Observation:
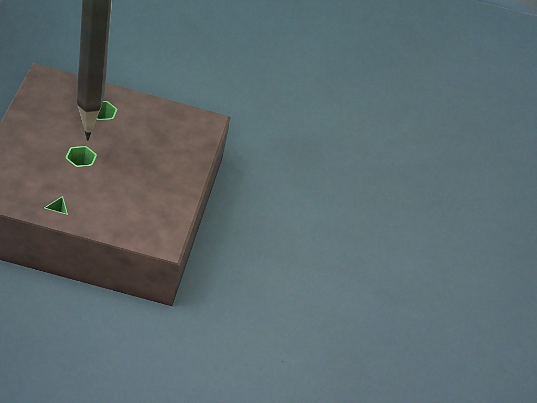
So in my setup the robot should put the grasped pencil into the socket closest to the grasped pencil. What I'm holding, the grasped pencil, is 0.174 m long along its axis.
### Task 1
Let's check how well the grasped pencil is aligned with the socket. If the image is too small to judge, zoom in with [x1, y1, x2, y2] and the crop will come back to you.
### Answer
[0, 50, 130, 180]
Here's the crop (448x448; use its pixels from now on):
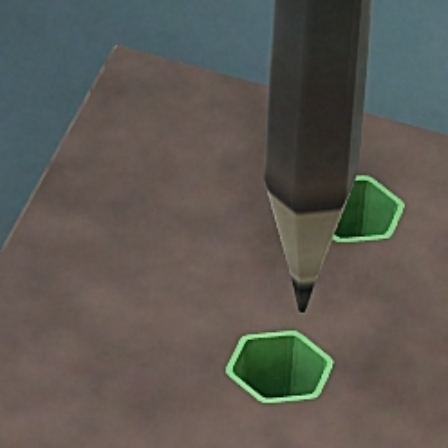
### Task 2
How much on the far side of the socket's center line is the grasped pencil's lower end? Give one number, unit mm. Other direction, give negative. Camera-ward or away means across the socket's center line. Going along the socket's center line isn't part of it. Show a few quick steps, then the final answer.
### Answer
Lower end at (302, 309), socket at (279, 366)
Gap along the axis ≈ 7.8 mm
Pushed straight in, it lands at (297, 377)
Its miss has a component of 9.4 px towards the camera
Scale that way ≈ 8.95 px/mm
Offset = 9.4 / 8.95 = 1.1 mm
=> -1.1
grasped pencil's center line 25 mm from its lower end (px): (318, 75)
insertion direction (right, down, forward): [-0.17, 0.66, 0.73]
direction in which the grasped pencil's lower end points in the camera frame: [-0.16, 0.66, 0.73]
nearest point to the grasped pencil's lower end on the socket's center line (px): (284, 298)
